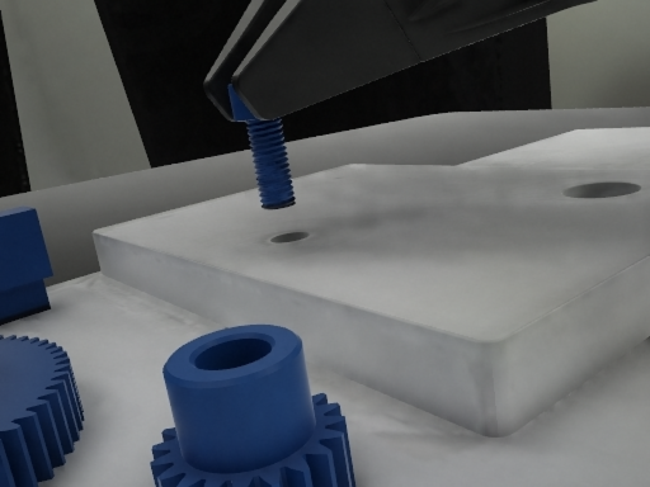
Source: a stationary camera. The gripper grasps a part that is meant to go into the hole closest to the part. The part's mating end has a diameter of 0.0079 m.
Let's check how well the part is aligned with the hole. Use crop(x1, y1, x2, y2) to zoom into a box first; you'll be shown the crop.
crop(170, 110, 370, 310)
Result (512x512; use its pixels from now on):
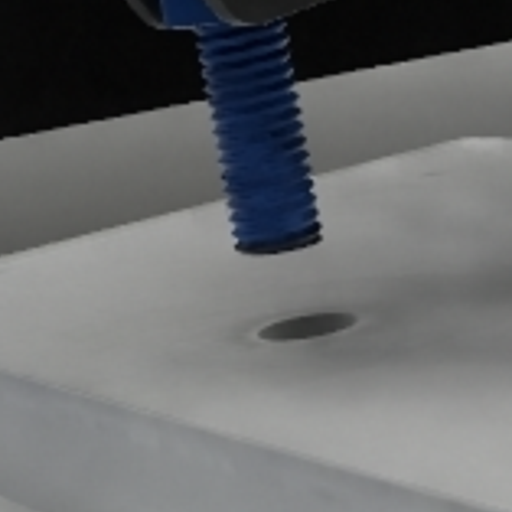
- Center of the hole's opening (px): [307, 325]
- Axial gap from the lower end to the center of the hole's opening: 8 mm
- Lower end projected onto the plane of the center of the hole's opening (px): [294, 334]
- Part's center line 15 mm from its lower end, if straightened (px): [250, 74]
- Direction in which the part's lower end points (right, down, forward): [0.16, 0.96, 0.25]
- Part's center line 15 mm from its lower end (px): [248, 75]

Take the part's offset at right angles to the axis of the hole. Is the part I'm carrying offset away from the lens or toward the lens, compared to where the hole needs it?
It's offset toward the lens.

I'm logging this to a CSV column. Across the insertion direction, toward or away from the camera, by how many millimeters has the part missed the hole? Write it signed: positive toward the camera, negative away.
3
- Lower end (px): [279, 245]
